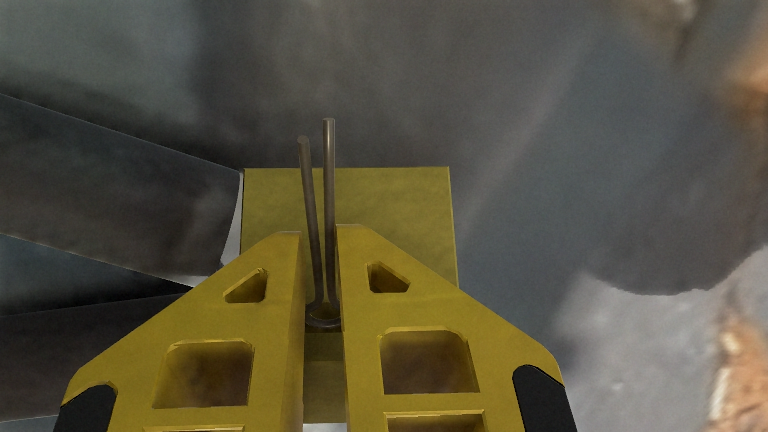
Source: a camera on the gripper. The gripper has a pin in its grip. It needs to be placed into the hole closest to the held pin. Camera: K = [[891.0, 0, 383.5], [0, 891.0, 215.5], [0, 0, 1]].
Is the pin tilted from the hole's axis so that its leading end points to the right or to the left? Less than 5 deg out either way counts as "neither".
neither
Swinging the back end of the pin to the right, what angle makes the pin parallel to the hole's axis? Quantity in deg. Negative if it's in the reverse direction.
0
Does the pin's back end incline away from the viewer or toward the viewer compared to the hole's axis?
away
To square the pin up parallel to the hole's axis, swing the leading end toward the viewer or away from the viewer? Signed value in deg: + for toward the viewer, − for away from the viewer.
-8
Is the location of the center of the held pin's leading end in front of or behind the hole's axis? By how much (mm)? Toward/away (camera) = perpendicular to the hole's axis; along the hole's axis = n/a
3 mm in front
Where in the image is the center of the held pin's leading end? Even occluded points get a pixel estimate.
(327, 326)
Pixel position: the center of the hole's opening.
(336, 316)
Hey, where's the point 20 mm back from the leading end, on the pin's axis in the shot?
(322, 258)
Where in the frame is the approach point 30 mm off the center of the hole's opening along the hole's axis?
(333, 234)
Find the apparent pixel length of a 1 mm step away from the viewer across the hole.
5.4
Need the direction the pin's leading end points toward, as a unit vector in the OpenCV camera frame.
[-0.02, 0.60, 0.80]
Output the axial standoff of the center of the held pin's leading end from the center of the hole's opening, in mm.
3
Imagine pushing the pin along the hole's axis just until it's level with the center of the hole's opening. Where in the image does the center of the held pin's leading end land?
(328, 332)
